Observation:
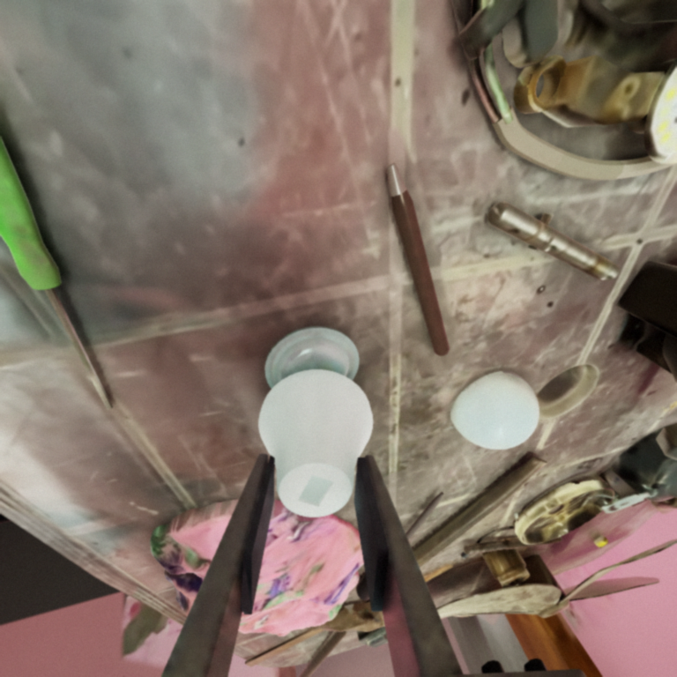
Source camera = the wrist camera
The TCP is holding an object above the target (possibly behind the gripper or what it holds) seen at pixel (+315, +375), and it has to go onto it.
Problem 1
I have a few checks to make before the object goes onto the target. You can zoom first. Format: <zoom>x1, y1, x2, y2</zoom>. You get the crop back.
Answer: <zoom>180, 280, 420, 520</zoom>
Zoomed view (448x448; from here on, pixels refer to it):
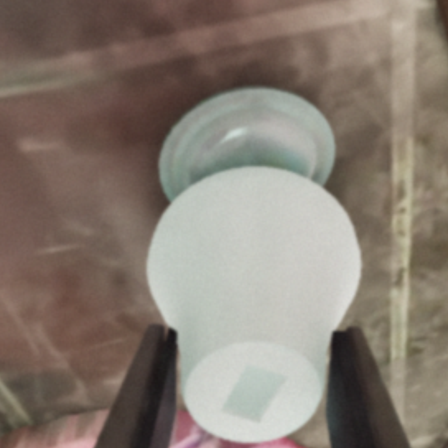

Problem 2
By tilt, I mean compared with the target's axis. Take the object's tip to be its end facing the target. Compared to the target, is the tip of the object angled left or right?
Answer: Right.

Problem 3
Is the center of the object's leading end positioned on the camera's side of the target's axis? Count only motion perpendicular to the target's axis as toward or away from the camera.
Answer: No

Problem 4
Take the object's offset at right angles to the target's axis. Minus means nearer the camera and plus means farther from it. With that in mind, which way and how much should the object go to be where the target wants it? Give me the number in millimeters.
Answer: -21 mm

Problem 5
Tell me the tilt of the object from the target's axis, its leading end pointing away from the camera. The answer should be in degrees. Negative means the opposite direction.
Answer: +13

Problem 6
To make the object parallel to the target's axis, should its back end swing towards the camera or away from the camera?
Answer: Away

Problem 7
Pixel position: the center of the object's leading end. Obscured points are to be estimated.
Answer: (255, 254)

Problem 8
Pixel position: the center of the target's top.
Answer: (253, 177)

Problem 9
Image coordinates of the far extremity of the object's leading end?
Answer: (271, 332)

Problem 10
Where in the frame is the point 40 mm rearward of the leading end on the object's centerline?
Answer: (253, 367)

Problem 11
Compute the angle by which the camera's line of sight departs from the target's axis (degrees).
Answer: 41 degrees

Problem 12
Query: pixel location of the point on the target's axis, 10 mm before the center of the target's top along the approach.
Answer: (259, 201)

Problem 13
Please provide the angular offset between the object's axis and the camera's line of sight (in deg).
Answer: 36 degrees

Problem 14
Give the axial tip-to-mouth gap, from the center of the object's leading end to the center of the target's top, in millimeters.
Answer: 9 mm

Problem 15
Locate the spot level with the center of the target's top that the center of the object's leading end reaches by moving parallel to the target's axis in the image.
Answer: (250, 232)

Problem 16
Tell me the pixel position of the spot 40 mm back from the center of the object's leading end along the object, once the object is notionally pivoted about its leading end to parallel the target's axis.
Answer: (285, 387)
